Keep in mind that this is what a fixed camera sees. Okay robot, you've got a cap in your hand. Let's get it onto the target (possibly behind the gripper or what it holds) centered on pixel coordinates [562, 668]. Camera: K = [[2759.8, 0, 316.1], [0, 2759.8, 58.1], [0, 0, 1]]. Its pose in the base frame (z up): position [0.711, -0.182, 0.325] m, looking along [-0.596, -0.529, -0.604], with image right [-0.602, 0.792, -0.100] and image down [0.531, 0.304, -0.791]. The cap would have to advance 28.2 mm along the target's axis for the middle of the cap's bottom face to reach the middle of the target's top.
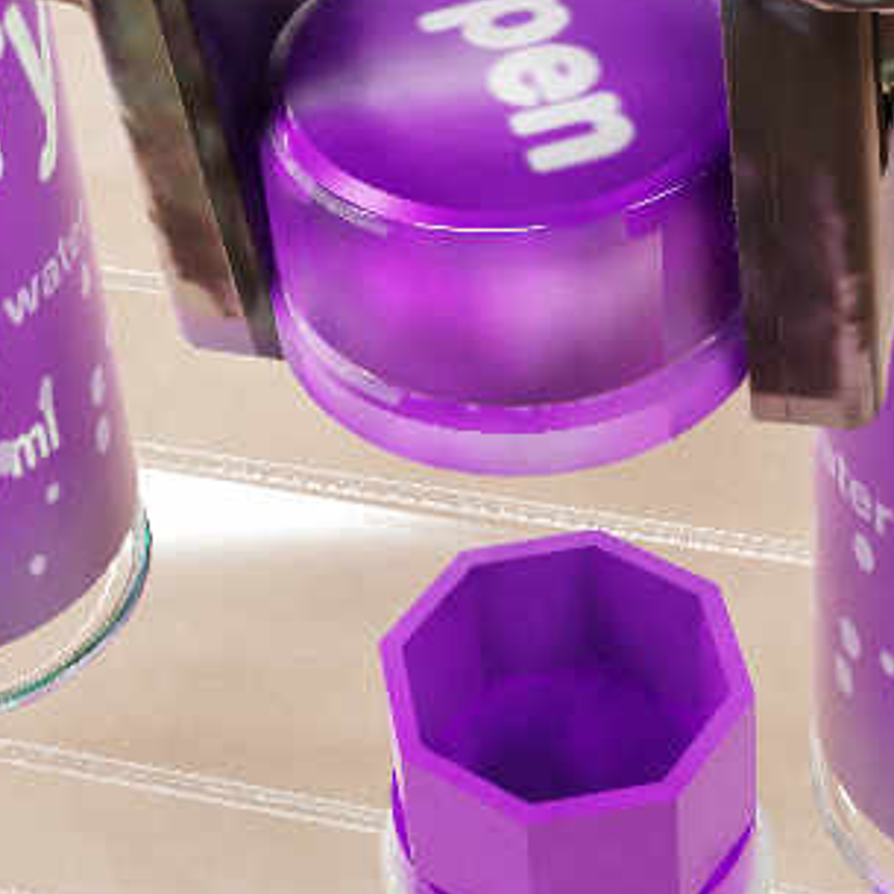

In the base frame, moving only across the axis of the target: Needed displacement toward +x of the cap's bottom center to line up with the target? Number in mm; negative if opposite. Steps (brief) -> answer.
Move to the right ≈ 0.7 mm, along [-0.60, 0.80, 0.00]
Move away from the viewer ≈ -4.7 mm, along [-0.80, -0.60, 0.00]
x: 0.7 × -0.6 + -4.7 × -0.8 = 3.3 mm
So: 3.3
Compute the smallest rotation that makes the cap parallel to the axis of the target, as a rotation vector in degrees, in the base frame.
[1, -1, 0]
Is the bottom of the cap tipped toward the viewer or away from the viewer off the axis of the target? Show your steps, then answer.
Bottom at [523, 289]
10 mm back along its center line: [514, 161]
If it were straight, that would be at [513, 158]
The difference has a component of 3.1 px toward the viewer
At about 11.35 px/mm, that's 3.1 / 11.35 = 0.3 mm
Its top leans asin(0.3 / 10) = 2° that way, so its bottom points away from the viewer
So: away
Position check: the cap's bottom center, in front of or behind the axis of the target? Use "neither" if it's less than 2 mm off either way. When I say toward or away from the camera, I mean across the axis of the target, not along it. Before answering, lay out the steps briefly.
Bottom at [523, 289], target at [562, 668]
Gap along the axis ≈ 28.2 mm
Pushed straight on, it lands at [547, 612]
Its miss has a component of 56.8 px away from the viewer
Scale that way ≈ 12.15 px/mm
Offset = 56.8 / 12.15 = 4.7 mm
So: behind
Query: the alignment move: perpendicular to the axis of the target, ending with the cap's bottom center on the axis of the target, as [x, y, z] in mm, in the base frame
[3.3, 3.4, 0.0]
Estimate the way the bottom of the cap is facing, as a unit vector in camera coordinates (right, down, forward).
[0.10, 0.77, 0.63]
